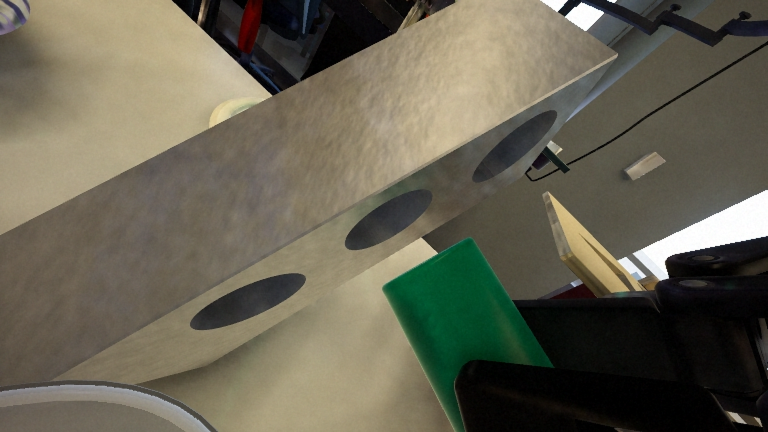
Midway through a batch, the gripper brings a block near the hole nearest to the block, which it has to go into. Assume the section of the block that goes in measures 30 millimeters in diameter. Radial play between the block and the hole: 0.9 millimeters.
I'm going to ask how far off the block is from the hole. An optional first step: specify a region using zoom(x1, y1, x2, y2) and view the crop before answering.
zoom(240, 120, 550, 430)
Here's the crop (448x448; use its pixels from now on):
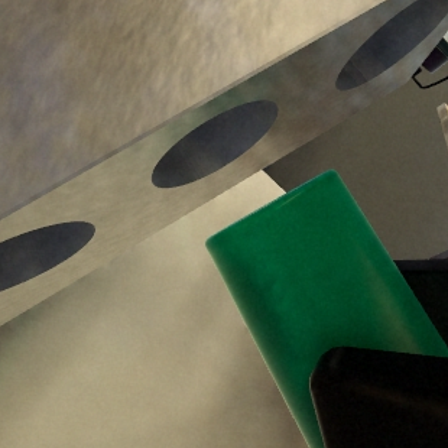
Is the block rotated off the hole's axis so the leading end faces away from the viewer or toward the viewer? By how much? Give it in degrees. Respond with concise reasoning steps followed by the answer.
If it were straight, the block would be seen about 82° from end-on
It's seen about 91° from end-on
Its rear end leans 91 - 82 = 9° away from the viewer, so its leading end points toward the viewer
=> Toward, 9 degrees
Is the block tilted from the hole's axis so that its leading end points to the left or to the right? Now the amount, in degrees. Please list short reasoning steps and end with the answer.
Leading end at [267, 204]
20 mm back along its center line: [322, 298]
If it were straight, that would be at [328, 298]
The difference has a component of 5.0 px to the left
At about 5.4 px/mm, that's 5.0 / 5.4 = 0.9 mm
Its rear end leans asin(0.9 / 20) = 3° that way, so its leading end points to the right
=> Right, 3 degrees
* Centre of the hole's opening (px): [217, 147]
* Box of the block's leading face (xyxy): [202, 166, 333, 240]
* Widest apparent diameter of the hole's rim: 147 px
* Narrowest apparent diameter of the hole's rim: 48 px
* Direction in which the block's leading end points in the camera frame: [-0.48, -0.85, 0.22]
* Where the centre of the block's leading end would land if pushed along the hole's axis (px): [225, 139]
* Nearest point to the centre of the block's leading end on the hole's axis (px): [257, 211]
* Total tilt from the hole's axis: 9 degrees
